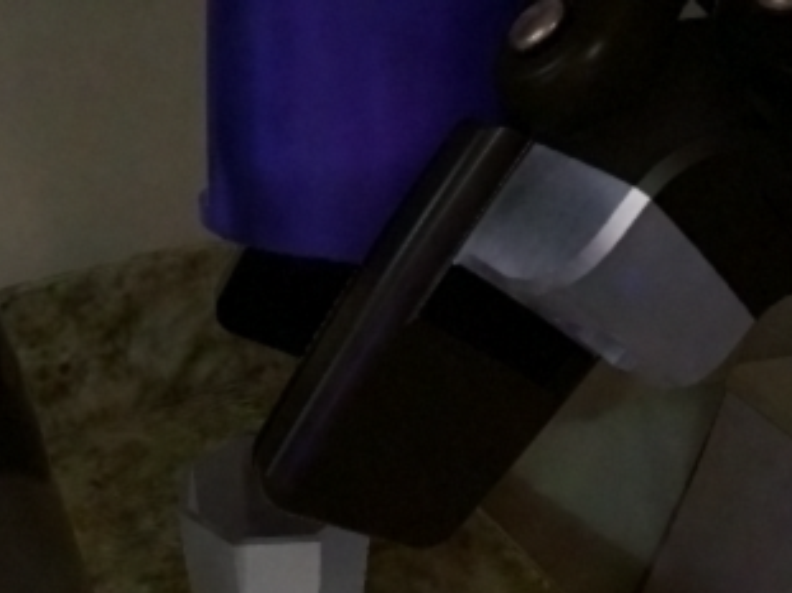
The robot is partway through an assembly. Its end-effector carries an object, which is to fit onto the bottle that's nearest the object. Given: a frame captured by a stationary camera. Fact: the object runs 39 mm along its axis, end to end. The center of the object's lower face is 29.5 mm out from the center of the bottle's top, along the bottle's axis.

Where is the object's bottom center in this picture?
(370, 216)
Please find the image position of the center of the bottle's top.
(273, 480)
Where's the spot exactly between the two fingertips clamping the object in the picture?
(302, 414)
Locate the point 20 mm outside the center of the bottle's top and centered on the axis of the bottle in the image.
(268, 323)
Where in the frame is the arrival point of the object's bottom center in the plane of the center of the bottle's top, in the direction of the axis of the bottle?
(355, 443)
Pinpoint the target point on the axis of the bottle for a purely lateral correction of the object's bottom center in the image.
(266, 234)
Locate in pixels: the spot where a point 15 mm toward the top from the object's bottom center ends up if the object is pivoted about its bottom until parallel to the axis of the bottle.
(377, 79)
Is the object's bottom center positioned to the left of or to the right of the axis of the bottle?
Right
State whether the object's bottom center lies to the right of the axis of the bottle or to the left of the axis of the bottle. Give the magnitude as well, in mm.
10 mm right
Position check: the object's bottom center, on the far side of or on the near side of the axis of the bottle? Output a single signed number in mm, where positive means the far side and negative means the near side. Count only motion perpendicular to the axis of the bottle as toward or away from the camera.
+8
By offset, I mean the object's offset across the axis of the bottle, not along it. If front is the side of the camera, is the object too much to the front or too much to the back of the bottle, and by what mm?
Too much to the back, 8 mm.
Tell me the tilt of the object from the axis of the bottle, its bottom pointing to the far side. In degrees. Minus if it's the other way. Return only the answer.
+1
